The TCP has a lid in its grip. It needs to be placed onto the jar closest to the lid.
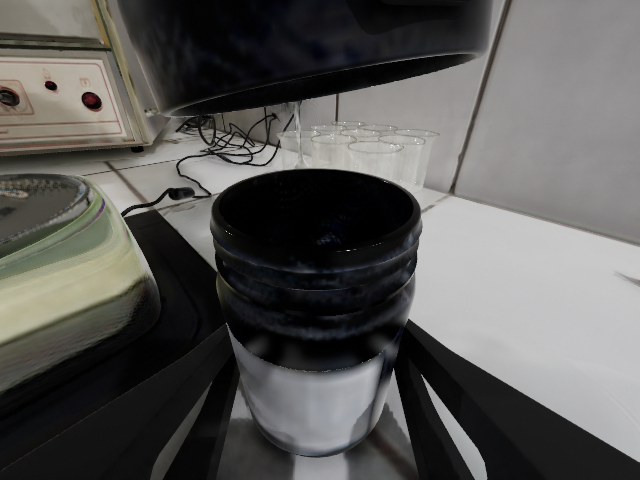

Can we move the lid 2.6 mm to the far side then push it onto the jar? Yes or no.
No. Swing the lid's top 10° right and 5° to the near side, pivoting on its lower end. Then make that move, and slide it straight on.
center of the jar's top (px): (316, 195)
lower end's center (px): (317, 91)
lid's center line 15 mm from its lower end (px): (304, 6)
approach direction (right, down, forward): [-0.01, 0.85, 0.53]
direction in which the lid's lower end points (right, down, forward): [0.16, 0.88, 0.45]
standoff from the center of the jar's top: 26.1 mm
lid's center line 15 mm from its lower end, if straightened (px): (317, 3)
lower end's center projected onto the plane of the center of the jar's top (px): (317, 199)
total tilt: 11°
